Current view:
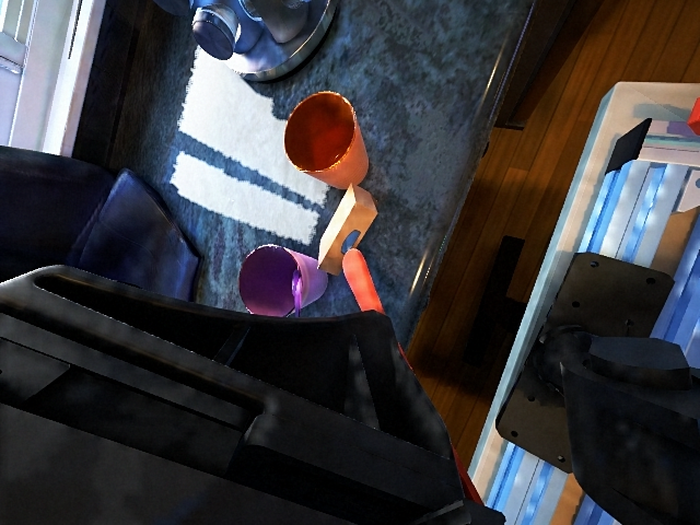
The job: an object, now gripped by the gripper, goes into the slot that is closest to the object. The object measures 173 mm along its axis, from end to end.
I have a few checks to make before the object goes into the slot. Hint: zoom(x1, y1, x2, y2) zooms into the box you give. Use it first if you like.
zoom(290, 210, 420, 340)
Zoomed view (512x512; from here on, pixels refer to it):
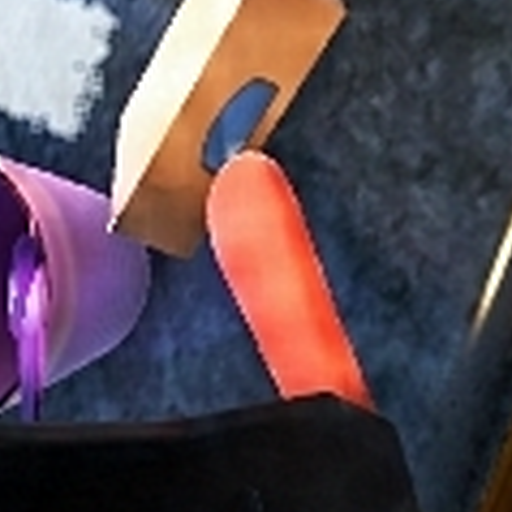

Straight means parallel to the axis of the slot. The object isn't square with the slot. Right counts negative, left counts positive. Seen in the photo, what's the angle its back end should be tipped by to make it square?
11°

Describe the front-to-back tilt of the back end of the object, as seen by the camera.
Leaning away from the camera

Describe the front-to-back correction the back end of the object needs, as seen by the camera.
Leaning toward the camera

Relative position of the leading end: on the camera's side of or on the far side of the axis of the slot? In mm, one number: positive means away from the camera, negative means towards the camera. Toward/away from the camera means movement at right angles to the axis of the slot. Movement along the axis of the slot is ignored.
0.7

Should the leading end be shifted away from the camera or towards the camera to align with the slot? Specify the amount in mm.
Towards, 0.7 mm

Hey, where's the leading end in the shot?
(230, 176)

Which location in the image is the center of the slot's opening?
(234, 126)

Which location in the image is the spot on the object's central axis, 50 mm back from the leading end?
(302, 337)

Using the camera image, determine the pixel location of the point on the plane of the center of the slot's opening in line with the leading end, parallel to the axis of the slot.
(226, 130)

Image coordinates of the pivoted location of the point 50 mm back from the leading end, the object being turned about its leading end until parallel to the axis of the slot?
(245, 337)
